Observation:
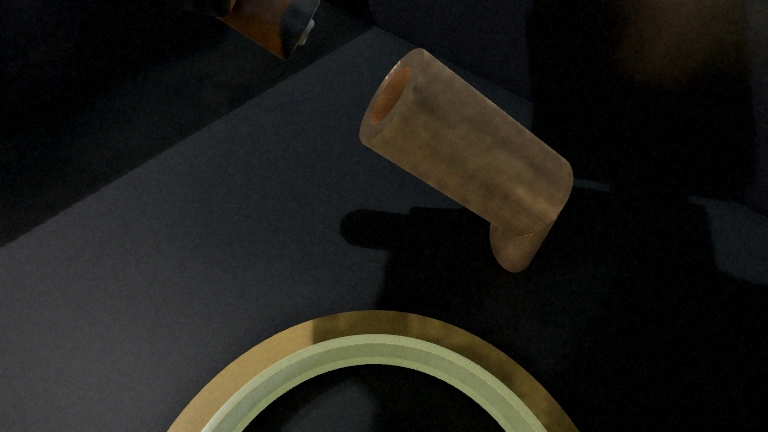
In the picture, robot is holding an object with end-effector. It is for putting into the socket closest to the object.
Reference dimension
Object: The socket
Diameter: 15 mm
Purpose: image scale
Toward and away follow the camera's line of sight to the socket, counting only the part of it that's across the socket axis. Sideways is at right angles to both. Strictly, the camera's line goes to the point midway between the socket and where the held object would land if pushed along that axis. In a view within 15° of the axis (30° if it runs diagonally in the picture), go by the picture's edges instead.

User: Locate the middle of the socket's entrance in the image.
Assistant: [389, 95]

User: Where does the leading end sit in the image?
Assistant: [308, 34]

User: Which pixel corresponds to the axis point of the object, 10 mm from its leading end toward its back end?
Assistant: [263, 4]

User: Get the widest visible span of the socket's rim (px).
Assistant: 68

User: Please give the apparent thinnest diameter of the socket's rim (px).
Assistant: 19

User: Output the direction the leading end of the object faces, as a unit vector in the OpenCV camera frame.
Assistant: [0.82, 0.44, 0.36]

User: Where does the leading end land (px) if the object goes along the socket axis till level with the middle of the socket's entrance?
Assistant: [393, 93]

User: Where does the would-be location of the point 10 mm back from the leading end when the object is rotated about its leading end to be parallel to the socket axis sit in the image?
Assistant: [263, 3]

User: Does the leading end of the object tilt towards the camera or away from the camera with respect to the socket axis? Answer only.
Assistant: towards

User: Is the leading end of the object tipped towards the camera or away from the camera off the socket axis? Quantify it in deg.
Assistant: 2 deg towards
